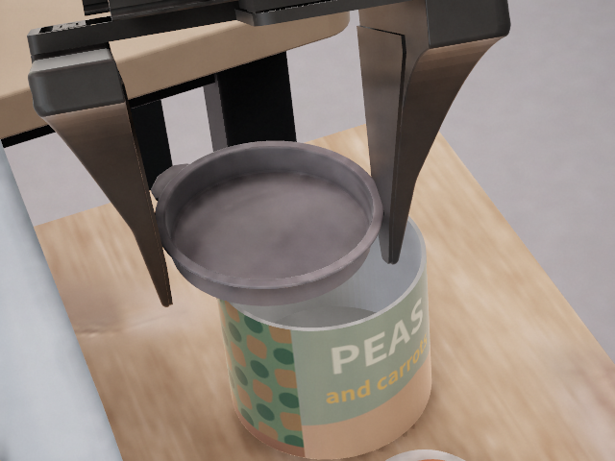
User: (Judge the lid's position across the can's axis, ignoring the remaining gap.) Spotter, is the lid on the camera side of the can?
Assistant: No

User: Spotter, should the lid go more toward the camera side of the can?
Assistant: Yes

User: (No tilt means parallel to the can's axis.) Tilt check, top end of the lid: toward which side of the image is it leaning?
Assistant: Right

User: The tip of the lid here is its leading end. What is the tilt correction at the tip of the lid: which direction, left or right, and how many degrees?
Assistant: Right, 3°

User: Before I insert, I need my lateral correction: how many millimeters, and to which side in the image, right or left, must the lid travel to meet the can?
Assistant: 13.3 mm, right
